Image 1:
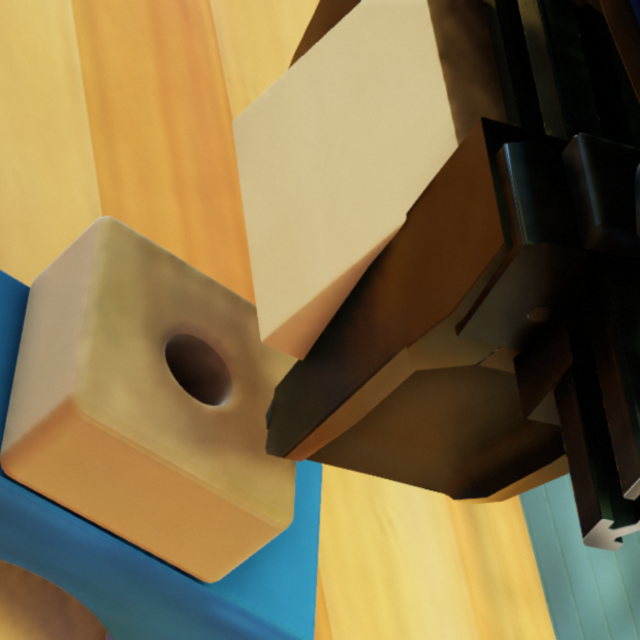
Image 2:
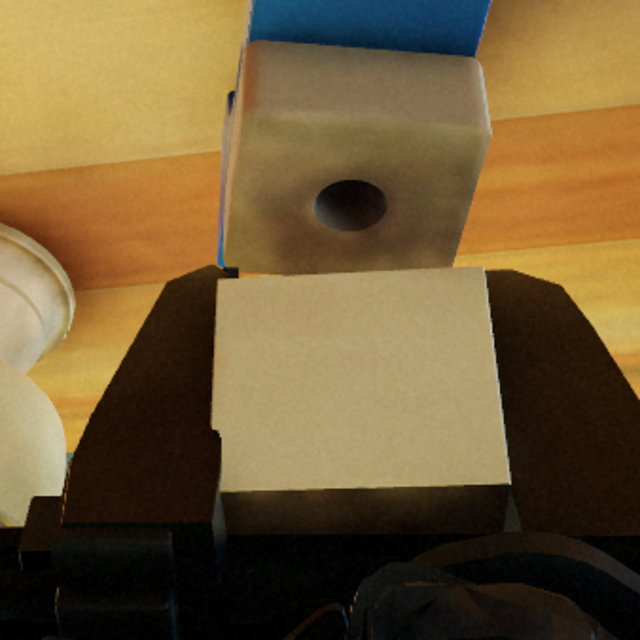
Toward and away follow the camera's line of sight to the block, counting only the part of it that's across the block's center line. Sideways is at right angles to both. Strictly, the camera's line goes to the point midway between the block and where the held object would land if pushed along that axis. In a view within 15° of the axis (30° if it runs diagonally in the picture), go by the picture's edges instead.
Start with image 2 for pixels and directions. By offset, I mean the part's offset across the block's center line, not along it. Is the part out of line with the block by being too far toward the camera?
No
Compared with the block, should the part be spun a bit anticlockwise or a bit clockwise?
clockwise
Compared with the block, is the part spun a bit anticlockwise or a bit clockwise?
anticlockwise
